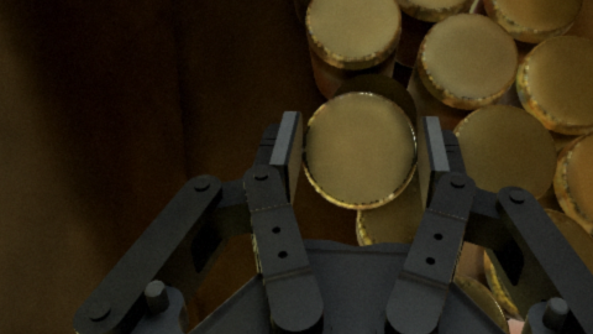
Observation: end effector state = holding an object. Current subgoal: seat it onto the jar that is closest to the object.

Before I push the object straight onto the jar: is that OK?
Not yet. Swing the object's top 9° farther from the camera, pivoting on its leading end. Move the object 4.1 mm right and 22.3 mm farther from the camera. Then guide it straight on.

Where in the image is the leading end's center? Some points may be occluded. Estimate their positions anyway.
(359, 150)

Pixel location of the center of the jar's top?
(372, 114)

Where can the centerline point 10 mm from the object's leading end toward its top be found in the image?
(359, 148)

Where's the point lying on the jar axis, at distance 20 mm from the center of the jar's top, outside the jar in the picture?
(374, 100)

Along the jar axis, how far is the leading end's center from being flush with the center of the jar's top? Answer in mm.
14.3 mm

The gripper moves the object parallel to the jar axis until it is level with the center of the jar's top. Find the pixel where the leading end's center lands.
(359, 158)
